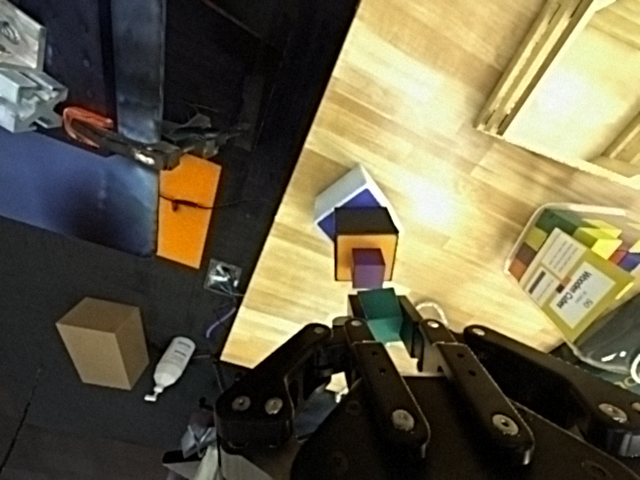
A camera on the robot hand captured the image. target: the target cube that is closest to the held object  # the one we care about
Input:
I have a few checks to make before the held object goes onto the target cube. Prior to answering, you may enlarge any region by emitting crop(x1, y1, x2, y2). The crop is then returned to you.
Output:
crop(310, 230, 430, 350)
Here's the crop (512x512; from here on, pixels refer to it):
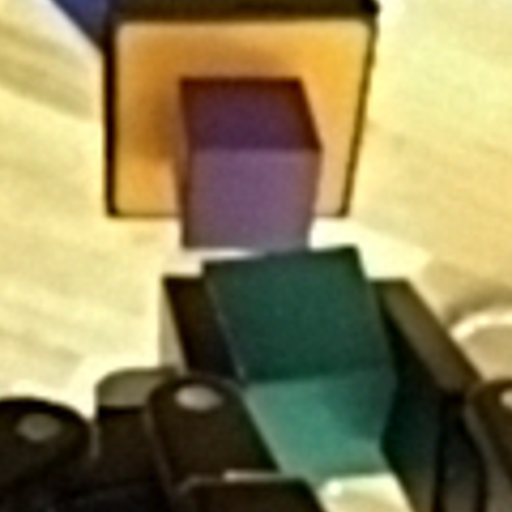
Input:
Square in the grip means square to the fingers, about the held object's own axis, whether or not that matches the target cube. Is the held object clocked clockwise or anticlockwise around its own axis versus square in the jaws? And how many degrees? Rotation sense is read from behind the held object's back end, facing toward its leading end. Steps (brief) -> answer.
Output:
Across its leading end, its midline runs from [205, 309] to [360, 293]
Square in the fingers, that would run from [205, 299] to [359, 302]
So it's rolled about 10° anticlockwise
Answer: 10° anticlockwise
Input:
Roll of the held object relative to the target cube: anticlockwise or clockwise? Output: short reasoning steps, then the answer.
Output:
Across its leading end, its midline runs from [205, 309] to [360, 293]
Matched to the target cube, that would run from [205, 300] to [359, 302]
So it's rolled about 10° anticlockwise
Answer: Anticlockwise
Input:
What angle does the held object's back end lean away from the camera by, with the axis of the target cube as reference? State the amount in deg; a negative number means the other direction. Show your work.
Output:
If it were straight, the held object would be seen about 46° from end-on
It's seen about 49° from end-on
Its back end leans 49 - 46 = 3° further from the camera, so its leading end points nearer to the camera
Answer: 3
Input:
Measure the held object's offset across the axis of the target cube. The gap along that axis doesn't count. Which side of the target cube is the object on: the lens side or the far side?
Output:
the lens side
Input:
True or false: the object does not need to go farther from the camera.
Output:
False
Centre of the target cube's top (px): [251, 204]
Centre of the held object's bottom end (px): [282, 301]
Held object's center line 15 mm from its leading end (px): [297, 377]
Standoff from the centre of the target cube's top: 26.9 mm
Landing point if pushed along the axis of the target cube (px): [259, 195]
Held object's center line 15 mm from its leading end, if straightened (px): [297, 373]
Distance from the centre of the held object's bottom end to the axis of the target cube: 2.6 mm
